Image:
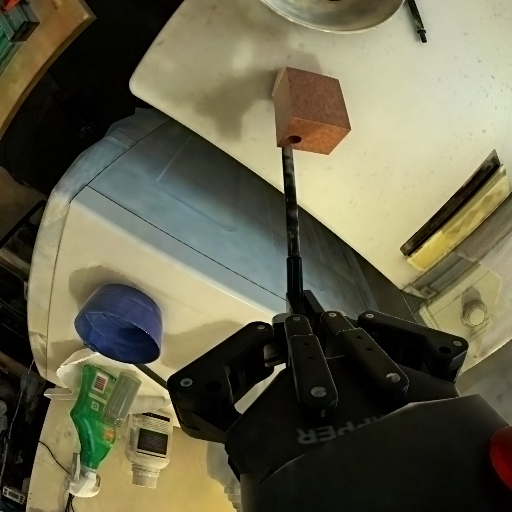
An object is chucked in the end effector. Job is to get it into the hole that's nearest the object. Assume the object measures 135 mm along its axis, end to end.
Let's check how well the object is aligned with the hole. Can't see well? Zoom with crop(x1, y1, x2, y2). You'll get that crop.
crop(230, 110, 330, 210)
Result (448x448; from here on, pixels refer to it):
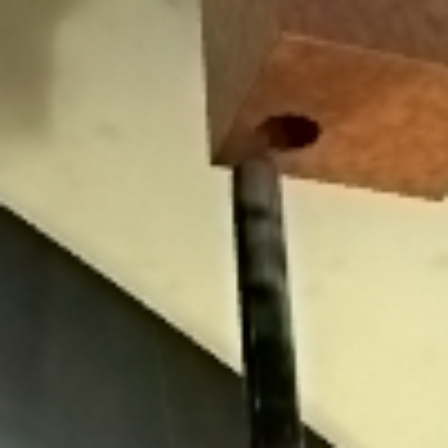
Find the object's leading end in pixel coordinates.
(254, 167)
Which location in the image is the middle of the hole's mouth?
(287, 132)
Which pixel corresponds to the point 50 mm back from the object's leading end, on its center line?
(276, 441)
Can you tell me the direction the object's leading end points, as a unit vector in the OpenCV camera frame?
[-0.02, -0.99, 0.16]
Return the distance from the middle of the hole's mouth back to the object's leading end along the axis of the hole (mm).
3.9 mm
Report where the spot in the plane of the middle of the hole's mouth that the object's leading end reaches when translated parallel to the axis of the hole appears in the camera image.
(252, 148)
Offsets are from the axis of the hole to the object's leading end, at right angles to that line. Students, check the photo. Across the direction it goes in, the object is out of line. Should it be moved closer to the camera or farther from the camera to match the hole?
Closer
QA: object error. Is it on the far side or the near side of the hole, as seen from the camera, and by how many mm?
Far side, 4.1 mm
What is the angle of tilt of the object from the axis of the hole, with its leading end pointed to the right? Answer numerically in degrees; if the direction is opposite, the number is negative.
-1
